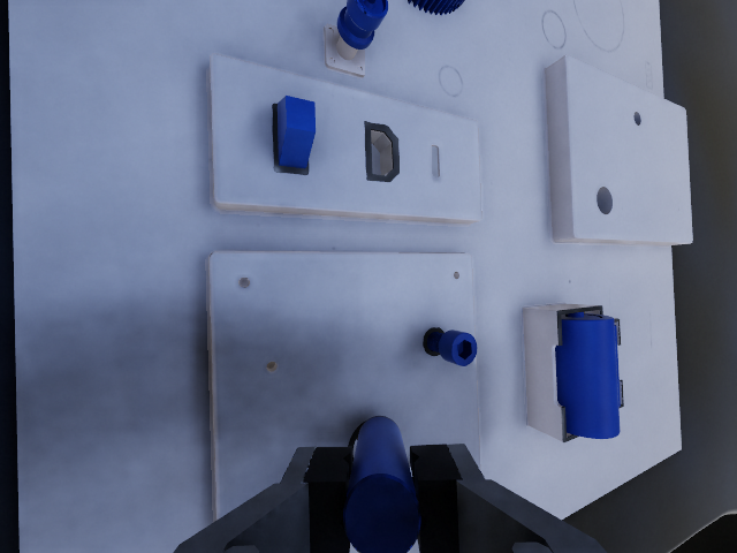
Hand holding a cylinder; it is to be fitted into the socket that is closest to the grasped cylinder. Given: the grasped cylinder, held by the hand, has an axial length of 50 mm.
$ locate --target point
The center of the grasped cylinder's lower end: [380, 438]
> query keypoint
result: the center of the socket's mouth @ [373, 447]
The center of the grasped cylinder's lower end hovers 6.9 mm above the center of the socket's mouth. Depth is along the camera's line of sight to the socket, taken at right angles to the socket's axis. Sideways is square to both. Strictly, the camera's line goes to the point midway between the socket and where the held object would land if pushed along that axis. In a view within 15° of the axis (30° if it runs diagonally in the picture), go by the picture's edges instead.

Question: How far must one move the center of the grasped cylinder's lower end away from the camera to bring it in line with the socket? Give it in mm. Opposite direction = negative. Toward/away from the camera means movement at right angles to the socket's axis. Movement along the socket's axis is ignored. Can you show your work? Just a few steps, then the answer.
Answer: Leading end at [380, 438], socket at [373, 447]
Gap along the axis ≈ 6.9 mm
Pushed straight in, it lands at [372, 430]
Its miss has a component of 11.8 px nearer to the camera
Scale that way ≈ 2.19 px/mm
Offset = 11.8 / 2.19 = 5.4 mm
Answer: +5.4
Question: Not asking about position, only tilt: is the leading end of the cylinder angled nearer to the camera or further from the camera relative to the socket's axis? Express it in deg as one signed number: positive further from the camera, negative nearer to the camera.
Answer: +26
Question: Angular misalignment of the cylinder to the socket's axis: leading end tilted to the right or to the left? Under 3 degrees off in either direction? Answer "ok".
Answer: Right
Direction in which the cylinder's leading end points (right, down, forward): [0.03, 0.21, 0.98]
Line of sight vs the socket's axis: 37 degrees
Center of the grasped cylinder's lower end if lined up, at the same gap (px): [381, 456]
